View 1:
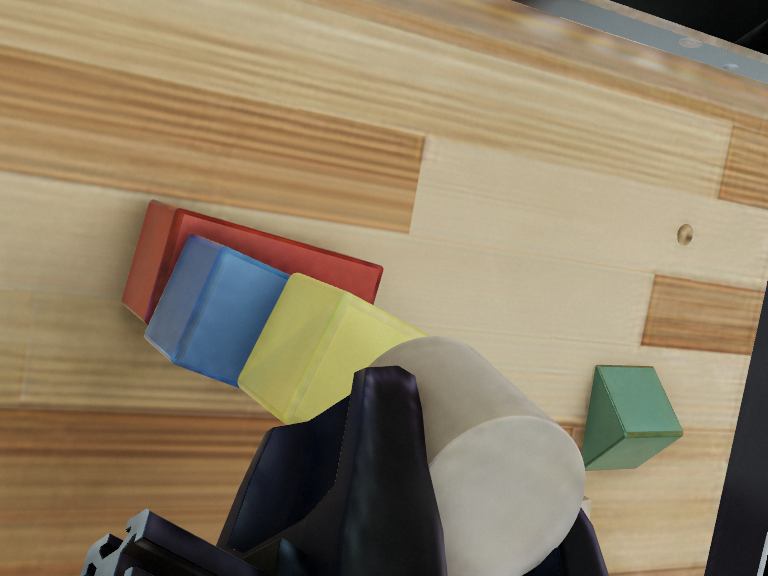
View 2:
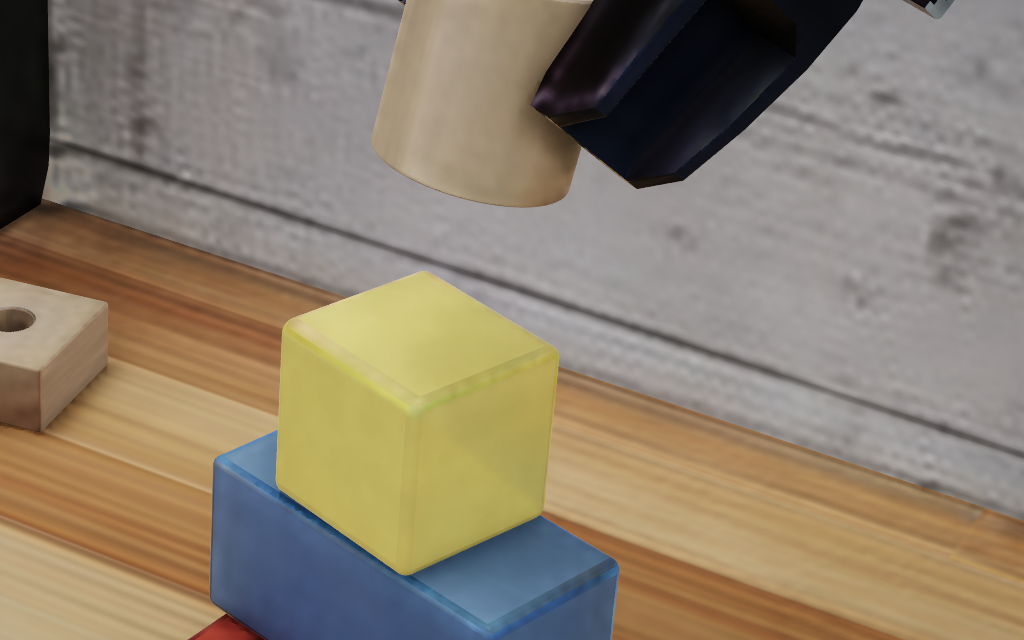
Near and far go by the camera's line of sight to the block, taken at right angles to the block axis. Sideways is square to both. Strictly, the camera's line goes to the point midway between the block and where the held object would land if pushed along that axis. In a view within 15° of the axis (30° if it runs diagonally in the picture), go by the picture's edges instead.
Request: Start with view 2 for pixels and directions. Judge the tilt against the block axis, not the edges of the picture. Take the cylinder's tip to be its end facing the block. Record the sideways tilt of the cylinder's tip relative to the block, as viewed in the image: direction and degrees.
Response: Left, 10°
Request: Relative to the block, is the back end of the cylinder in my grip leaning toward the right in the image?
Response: Yes
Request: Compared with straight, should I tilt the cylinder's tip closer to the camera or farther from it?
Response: Farther from the camera.
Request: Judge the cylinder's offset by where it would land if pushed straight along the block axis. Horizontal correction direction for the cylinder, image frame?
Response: left
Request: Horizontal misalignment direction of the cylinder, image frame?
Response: right
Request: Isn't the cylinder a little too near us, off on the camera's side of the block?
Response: Yes
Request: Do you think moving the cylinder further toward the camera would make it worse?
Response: Yes
